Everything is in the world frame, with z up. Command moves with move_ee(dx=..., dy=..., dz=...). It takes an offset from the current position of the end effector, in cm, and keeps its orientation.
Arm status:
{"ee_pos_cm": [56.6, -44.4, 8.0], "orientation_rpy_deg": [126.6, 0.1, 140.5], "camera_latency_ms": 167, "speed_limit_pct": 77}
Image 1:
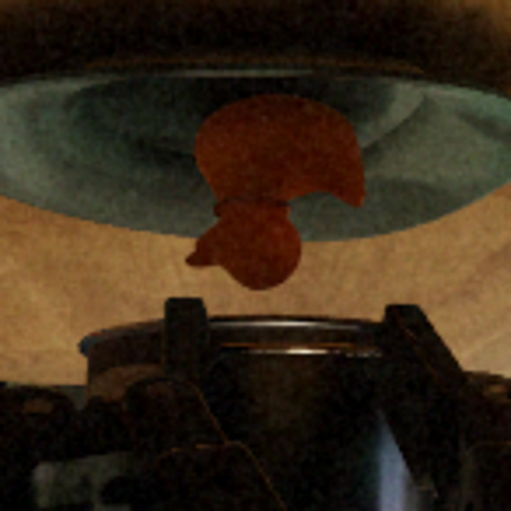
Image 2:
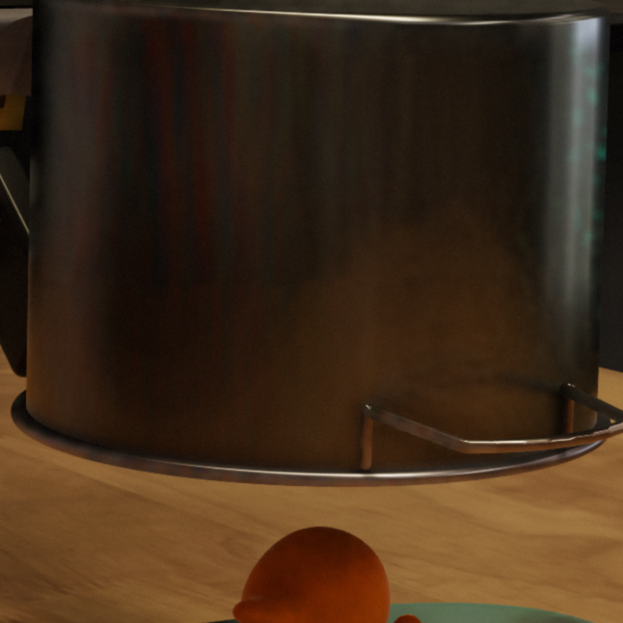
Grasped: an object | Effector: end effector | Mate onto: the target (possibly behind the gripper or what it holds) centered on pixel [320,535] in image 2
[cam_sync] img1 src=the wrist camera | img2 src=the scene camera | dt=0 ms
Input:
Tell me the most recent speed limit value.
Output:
77%
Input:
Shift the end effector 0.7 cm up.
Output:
move_ee(dx=0.0, dy=0.0, dz=0.7)
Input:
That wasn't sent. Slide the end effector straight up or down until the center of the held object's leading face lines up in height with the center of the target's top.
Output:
move_ee(dx=0.0, dy=0.0, dz=-1.8)
